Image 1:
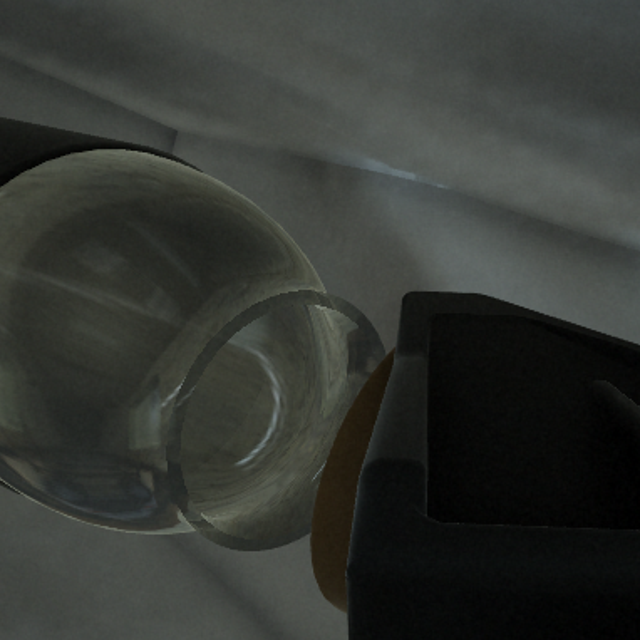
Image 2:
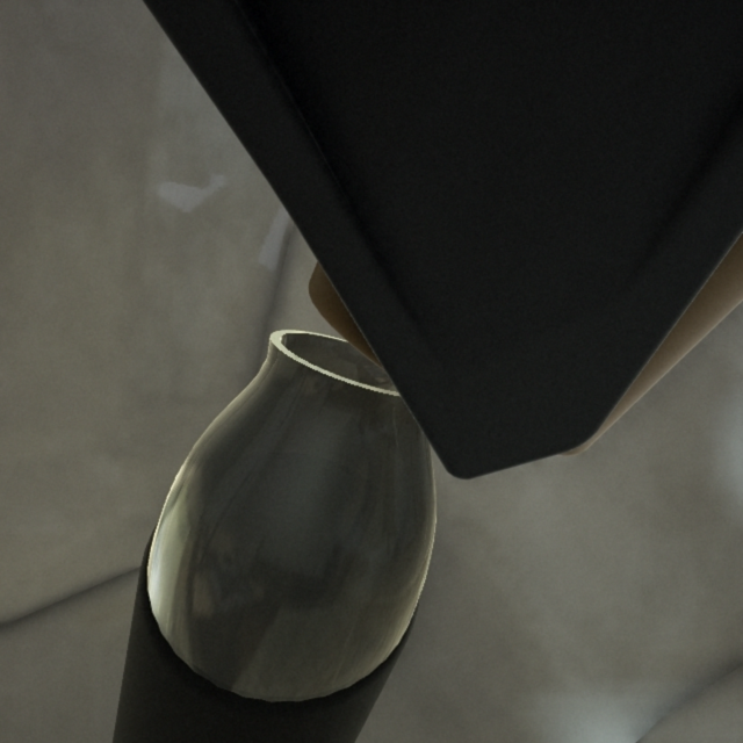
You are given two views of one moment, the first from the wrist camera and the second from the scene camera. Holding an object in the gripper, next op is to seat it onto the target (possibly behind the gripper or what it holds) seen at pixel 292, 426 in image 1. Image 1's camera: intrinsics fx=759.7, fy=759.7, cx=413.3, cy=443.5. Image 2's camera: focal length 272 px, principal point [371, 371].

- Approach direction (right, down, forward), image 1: [-0.71, -0.34, 0.62]
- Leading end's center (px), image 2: [437, 352]
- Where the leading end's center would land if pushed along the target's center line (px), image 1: [373, 445]
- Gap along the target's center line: 8.7 mm
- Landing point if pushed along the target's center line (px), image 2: [420, 394]
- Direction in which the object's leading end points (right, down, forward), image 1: [-0.82, -0.36, 0.44]
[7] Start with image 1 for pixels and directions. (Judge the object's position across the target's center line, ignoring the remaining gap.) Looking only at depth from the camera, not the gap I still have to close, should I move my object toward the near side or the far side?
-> Toward the near side.
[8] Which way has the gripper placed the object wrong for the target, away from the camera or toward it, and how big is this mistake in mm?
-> Away from the camera, 18.6 mm.
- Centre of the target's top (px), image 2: [360, 358]
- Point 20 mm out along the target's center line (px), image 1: [383, 476]
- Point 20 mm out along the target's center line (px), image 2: [388, 274]
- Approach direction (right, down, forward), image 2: [-0.32, 0.92, 0.24]
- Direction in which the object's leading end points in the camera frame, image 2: [-0.46, 0.81, 0.36]
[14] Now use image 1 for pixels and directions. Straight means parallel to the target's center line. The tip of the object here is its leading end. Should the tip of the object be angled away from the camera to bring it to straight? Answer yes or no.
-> yes
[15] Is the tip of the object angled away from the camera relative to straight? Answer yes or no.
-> no
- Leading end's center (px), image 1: [409, 464]
